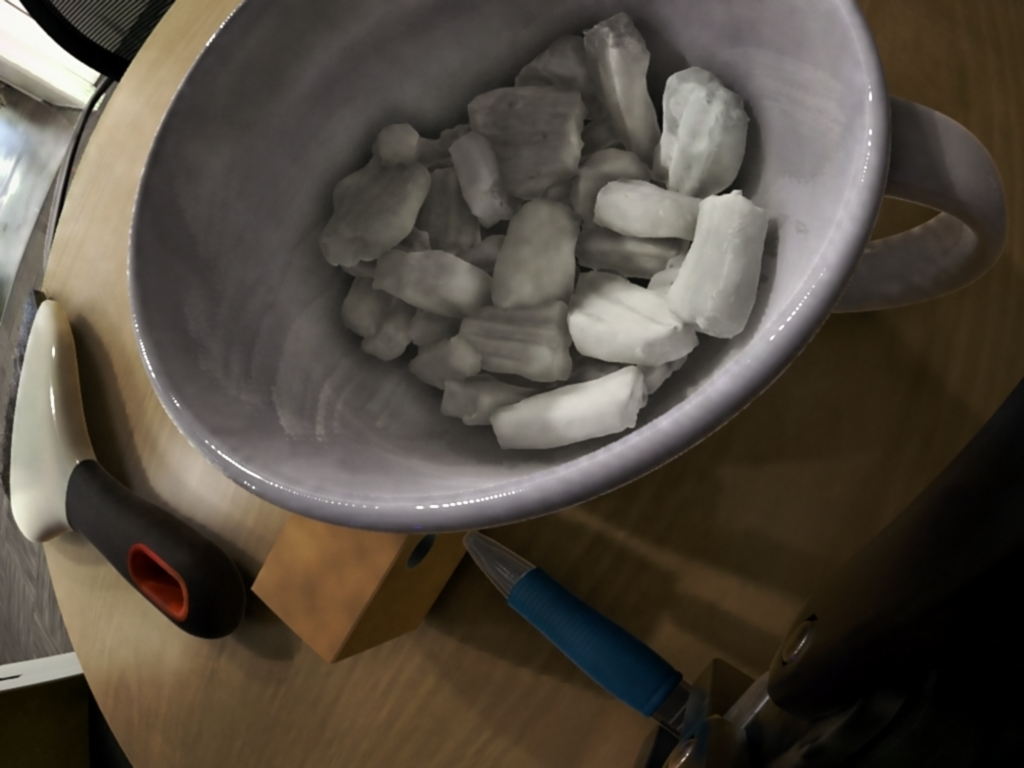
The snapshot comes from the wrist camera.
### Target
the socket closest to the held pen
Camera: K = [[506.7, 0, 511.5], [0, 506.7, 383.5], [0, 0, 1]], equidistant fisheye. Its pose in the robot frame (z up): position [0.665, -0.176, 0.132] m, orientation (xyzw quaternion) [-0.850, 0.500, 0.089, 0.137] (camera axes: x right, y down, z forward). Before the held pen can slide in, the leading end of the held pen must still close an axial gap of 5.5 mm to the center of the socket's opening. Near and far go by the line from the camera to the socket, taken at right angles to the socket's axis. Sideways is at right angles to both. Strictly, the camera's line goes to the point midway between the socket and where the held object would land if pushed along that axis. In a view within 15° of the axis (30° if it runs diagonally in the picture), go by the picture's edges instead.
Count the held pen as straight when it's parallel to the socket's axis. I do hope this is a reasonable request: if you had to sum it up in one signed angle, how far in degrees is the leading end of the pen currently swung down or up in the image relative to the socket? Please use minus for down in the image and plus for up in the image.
+8.2°

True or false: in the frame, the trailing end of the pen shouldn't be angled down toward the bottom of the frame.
True

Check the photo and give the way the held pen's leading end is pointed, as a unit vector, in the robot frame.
[0.05, 0.96, -0.26]

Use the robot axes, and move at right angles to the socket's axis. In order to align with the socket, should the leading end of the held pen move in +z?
Yes

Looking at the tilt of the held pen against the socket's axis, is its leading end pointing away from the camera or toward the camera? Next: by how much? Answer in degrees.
12.9° away

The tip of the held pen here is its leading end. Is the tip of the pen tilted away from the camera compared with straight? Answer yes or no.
yes

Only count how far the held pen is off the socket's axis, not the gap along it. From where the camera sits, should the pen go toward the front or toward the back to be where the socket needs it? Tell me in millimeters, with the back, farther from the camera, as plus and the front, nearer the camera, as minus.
-4.8 mm

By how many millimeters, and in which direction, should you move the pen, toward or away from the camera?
4.8 mm toward the camera

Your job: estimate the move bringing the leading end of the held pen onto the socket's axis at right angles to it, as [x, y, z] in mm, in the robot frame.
[-6.1, 0.0, 7.5]

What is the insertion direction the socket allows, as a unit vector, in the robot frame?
[0.00, 1.00, 0.00]

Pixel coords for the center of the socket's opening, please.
(421, 550)

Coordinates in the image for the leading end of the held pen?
(468, 536)

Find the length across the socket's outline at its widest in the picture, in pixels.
45

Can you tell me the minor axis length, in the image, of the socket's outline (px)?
14

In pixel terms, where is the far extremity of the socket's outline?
(427, 553)

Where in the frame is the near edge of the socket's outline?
(415, 547)

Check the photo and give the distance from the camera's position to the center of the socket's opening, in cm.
11.0 cm

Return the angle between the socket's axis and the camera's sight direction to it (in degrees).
72.8

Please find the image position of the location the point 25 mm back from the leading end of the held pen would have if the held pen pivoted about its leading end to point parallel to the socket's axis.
(565, 598)

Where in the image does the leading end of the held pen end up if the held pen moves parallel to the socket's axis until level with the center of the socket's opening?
(449, 523)
